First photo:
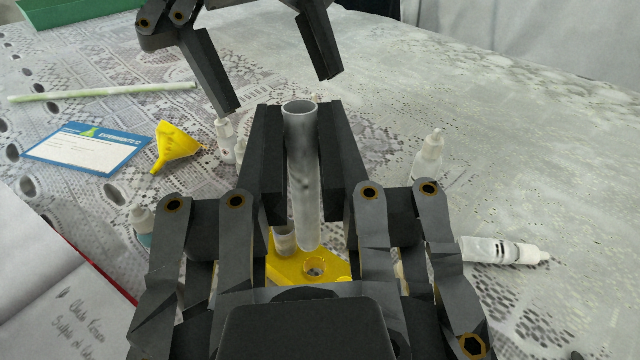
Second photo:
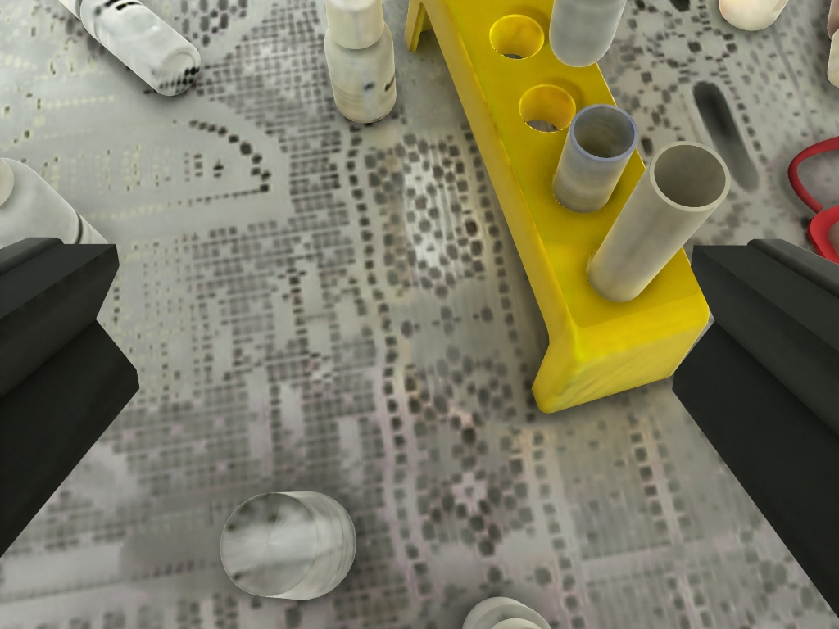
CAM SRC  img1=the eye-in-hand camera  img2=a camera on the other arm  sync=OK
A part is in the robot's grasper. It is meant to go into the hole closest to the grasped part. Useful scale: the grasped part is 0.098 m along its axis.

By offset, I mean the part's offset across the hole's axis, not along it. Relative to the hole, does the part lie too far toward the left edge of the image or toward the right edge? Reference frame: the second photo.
It lies too far toward the right edge.
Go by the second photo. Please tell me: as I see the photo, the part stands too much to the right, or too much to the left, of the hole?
Too much to the right
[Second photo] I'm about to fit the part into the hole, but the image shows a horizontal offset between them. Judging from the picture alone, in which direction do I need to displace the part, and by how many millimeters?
Left, 3.2 mm.
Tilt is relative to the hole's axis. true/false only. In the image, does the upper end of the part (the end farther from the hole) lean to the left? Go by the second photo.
true
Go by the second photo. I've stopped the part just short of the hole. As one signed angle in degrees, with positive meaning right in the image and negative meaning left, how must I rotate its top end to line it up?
1.7°
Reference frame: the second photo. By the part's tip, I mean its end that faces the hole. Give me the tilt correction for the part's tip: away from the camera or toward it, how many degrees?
Toward the camera, 7.2°
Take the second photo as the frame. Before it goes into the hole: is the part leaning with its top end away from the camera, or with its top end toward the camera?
toward
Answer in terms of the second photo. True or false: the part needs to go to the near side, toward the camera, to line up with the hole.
False
